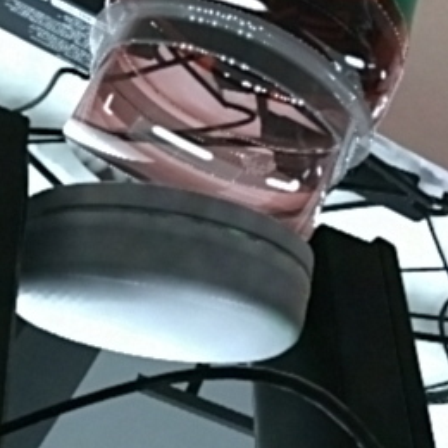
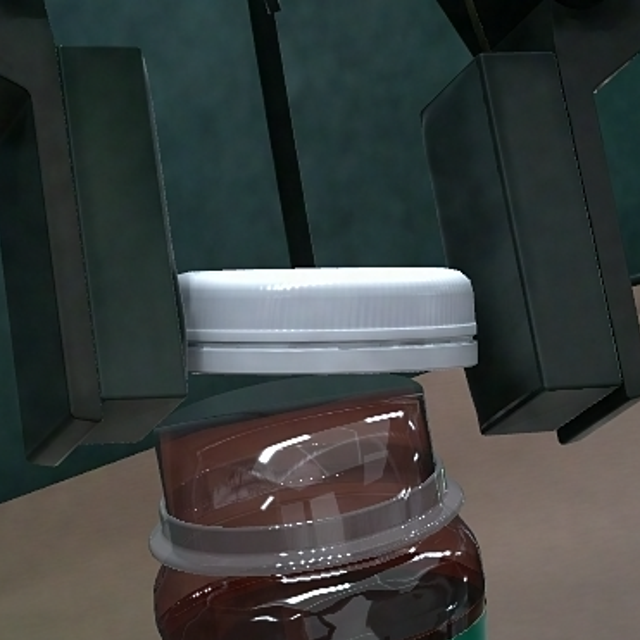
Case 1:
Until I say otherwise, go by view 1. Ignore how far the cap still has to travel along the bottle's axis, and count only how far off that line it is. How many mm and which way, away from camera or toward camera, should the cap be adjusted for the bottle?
6 mm toward the camera.
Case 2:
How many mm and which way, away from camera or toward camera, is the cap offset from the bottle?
6 mm away from the camera.
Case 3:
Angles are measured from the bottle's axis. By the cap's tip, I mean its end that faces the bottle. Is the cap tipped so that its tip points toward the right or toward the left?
Its tip points toward the left.
